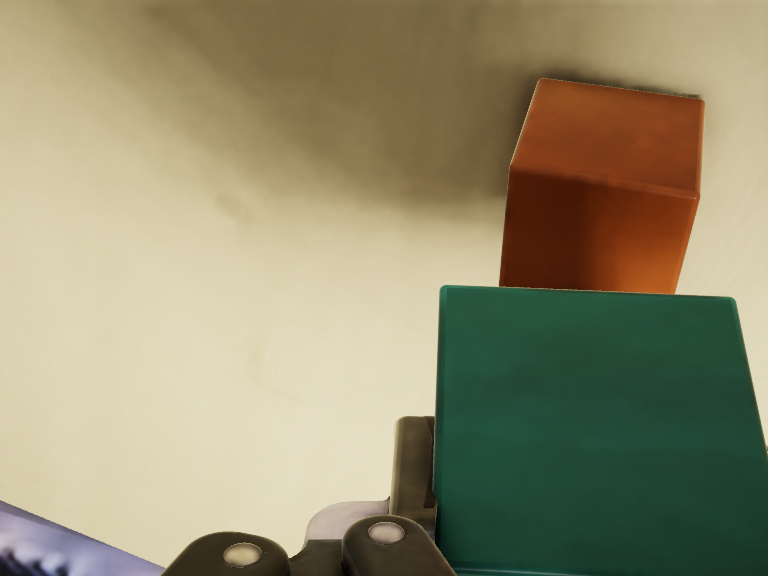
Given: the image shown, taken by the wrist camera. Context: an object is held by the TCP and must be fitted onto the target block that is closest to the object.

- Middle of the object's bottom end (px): (568, 362)
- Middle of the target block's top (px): (590, 252)
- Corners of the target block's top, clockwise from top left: (508, 164), (704, 195), (665, 333), (494, 301)
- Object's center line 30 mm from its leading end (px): (576, 510)
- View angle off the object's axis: 59 degrees
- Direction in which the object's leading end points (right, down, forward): [0.07, -0.81, 0.59]

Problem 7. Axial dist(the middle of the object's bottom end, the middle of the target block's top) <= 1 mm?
No
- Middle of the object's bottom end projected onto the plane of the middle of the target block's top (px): (590, 251)

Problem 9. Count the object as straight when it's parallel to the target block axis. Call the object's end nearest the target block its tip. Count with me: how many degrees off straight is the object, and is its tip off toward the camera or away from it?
12 degrees, toward the camera.

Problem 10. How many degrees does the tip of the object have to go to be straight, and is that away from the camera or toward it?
12°, away from the camera

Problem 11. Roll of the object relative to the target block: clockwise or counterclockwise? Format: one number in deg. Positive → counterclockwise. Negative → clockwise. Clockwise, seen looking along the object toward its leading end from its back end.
-1

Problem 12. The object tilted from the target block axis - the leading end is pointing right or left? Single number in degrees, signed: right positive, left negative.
-12

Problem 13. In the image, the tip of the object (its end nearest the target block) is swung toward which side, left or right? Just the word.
left
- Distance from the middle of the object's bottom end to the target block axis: 0.5 mm
